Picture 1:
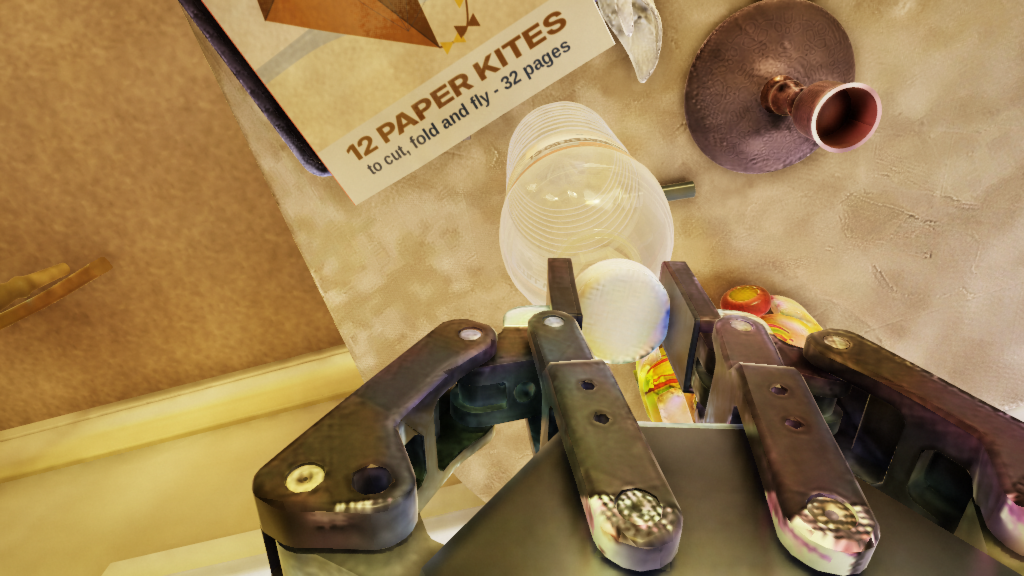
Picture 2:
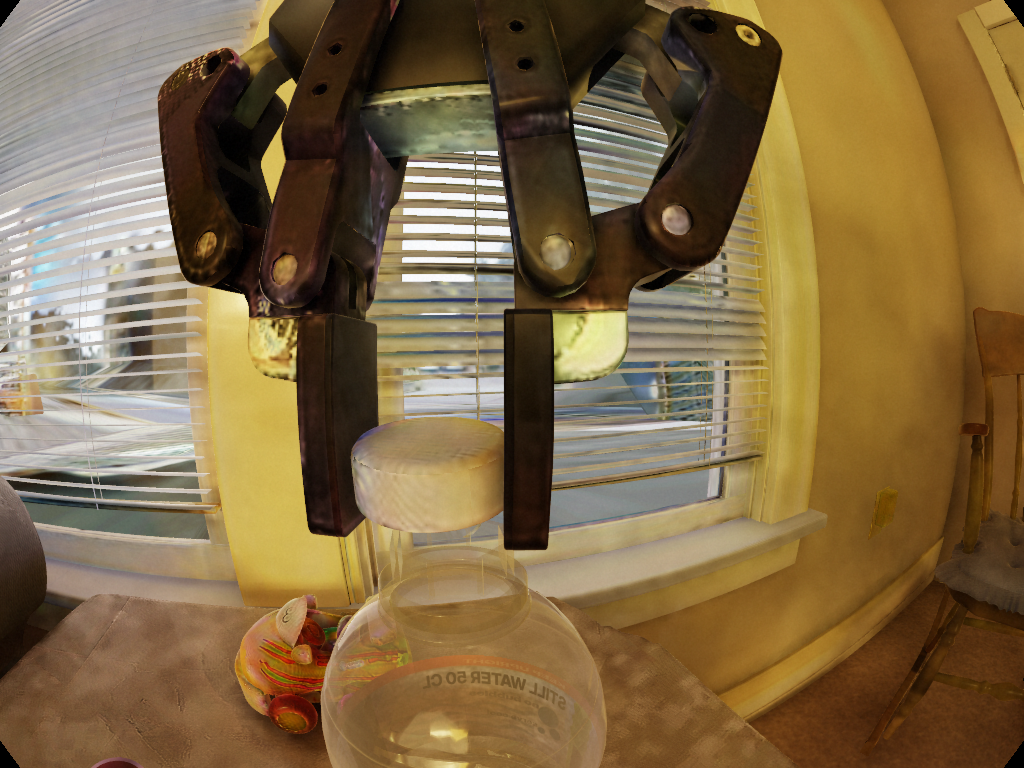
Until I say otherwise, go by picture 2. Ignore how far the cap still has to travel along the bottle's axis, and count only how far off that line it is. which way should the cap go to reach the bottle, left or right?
right
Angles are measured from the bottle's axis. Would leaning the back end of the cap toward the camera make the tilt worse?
Yes
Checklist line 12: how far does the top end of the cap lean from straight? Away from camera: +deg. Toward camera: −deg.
-9.0°
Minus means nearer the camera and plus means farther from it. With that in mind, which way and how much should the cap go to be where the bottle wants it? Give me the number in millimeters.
-1 mm
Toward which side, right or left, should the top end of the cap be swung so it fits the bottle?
right
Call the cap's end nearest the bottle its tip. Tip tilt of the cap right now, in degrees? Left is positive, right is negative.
-1.6°
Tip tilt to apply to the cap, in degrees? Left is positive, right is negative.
+1.6°
